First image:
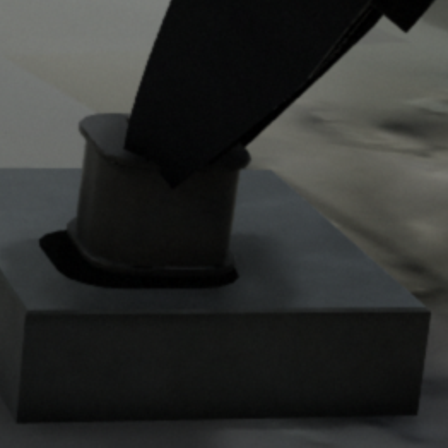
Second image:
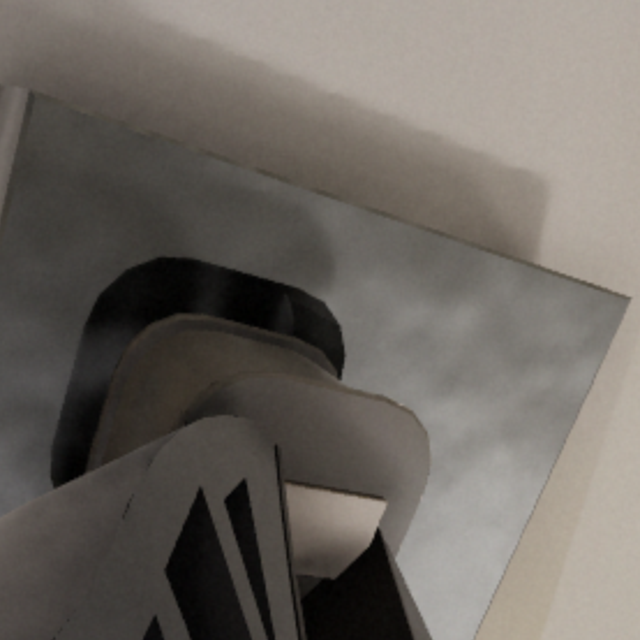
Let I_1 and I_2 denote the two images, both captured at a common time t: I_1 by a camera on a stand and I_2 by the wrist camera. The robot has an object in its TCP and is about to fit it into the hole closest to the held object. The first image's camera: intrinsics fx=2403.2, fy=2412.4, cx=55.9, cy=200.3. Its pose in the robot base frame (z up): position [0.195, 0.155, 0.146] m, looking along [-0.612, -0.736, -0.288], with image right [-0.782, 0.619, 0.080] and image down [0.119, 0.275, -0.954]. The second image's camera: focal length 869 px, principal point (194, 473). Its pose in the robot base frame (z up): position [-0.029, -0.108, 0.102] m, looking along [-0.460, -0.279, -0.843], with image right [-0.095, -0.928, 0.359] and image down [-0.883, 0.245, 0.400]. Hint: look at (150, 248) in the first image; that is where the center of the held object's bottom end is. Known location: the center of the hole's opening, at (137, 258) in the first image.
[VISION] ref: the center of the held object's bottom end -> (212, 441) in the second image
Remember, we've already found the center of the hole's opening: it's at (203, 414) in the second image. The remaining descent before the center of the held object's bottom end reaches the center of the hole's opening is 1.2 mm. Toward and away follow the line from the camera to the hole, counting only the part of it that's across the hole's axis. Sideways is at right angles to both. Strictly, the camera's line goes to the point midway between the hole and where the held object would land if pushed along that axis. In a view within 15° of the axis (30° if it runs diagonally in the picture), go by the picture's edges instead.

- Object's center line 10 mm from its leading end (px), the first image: (157, 193)
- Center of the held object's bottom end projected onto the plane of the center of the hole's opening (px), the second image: (208, 437)
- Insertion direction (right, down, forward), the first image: [-0.08, 0.95, 0.29]
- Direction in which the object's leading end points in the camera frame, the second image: [-0.32, -0.41, 0.86]
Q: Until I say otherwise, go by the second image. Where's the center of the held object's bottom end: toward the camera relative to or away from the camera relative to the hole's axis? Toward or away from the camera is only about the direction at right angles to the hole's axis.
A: Away
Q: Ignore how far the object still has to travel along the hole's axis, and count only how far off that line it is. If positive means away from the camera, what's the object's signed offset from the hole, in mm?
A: +2.6 mm
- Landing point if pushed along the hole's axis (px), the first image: (149, 255)
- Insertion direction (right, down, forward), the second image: [-0.36, -0.40, 0.84]
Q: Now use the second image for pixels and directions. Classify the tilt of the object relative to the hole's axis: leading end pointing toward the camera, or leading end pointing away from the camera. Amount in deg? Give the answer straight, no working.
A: Away, 1.7°
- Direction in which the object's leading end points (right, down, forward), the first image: [-0.11, 0.94, 0.32]
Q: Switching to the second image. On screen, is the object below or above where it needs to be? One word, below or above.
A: below
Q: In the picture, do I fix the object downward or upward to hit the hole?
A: Fix it upward in the picture.
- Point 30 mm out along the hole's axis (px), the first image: (153, 88)
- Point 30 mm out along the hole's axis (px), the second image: (339, 541)
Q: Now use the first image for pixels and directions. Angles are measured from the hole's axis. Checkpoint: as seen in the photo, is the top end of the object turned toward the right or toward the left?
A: right
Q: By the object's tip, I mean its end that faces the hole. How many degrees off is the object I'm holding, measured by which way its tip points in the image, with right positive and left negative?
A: -1.7°
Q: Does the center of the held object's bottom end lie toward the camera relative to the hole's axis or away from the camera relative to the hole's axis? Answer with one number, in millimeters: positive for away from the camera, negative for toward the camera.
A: 2.3
